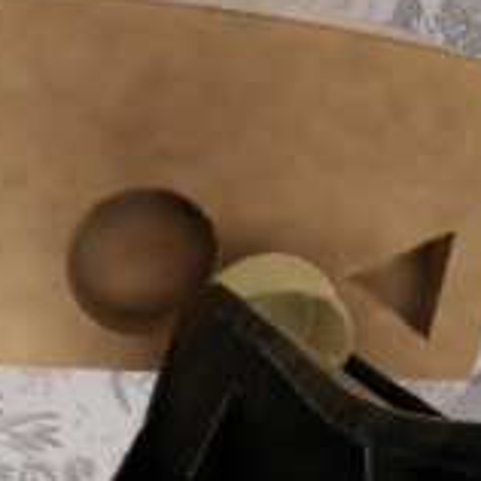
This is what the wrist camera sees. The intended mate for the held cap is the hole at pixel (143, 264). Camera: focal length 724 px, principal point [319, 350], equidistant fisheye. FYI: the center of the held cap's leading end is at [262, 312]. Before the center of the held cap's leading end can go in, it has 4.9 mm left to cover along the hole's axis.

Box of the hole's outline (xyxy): [65, 187, 221, 336]
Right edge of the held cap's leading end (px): [328, 288]
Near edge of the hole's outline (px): [116, 192]
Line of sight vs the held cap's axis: 38°
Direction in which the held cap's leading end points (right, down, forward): [-0.32, -0.60, 0.73]
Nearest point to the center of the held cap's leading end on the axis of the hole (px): [145, 272]
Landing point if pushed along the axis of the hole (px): [257, 303]

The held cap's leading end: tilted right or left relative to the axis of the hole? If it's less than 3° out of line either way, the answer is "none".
none

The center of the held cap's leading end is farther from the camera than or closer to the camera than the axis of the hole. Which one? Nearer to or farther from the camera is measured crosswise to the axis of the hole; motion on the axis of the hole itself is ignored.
Farther

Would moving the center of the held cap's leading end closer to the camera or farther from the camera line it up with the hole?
Closer

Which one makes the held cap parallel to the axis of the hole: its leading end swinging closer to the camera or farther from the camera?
Farther

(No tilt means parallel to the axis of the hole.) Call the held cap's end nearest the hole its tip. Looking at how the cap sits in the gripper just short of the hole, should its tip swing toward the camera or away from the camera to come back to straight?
Its tip should swing 12° away from the camera.

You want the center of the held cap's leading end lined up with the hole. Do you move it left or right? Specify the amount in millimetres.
20 mm left

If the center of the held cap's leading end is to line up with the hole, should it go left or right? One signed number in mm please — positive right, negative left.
-20
